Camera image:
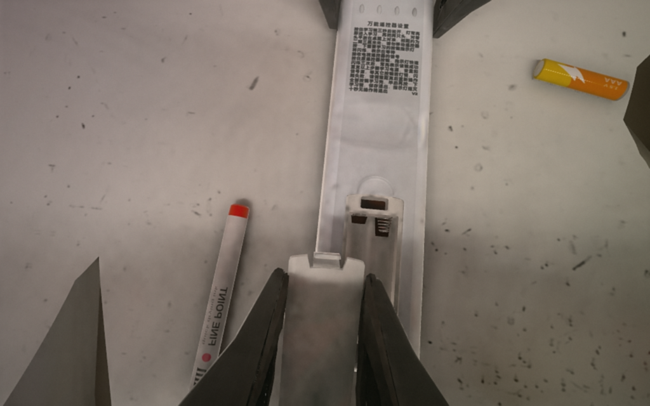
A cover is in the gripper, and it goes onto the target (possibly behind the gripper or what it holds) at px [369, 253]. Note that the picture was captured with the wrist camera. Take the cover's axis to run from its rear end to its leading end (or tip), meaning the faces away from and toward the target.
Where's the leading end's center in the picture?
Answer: (326, 254)
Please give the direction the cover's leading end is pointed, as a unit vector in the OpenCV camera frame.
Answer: [-0.03, -0.14, 0.99]
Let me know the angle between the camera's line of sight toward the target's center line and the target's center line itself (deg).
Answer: 7
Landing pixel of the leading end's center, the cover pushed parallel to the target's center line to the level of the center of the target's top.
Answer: (326, 254)
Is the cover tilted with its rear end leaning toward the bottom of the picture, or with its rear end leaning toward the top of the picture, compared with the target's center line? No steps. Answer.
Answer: down
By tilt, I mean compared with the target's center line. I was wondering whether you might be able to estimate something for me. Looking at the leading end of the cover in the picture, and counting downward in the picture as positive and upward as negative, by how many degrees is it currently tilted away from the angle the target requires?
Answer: -16°
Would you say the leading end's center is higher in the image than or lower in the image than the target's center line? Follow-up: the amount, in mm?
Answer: 0.2 mm lower
